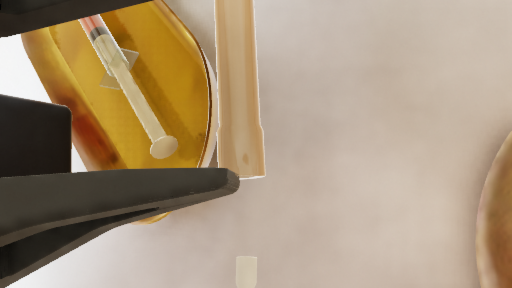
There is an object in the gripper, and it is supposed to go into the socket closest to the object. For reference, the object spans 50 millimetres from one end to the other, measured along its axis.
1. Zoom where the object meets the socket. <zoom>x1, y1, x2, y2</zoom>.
<zoom>180, 138, 330, 288</zoom>
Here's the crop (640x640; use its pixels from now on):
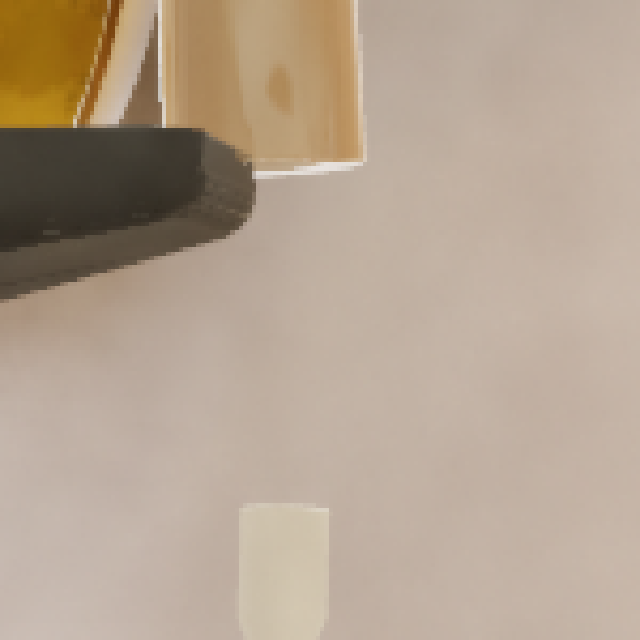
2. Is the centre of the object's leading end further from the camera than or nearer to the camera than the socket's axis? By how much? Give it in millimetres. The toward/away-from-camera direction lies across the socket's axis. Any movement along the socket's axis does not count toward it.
Unclear from this view: probably between 5.0 mm nearer and 7.0 mm further. I'd look again from closer, or from another side.
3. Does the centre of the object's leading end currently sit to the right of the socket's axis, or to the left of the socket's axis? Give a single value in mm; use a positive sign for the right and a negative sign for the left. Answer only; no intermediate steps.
-0.4
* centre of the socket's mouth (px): (264, 163)
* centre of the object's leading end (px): (285, 505)
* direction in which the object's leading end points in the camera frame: [0.03, -0.99, 0.10]
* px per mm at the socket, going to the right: 22.1
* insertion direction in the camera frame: [-0.09, -0.99, 0.13]
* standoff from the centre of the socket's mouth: 15.4 mm
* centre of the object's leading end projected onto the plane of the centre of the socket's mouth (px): (255, 167)
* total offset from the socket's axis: 2.2 mm
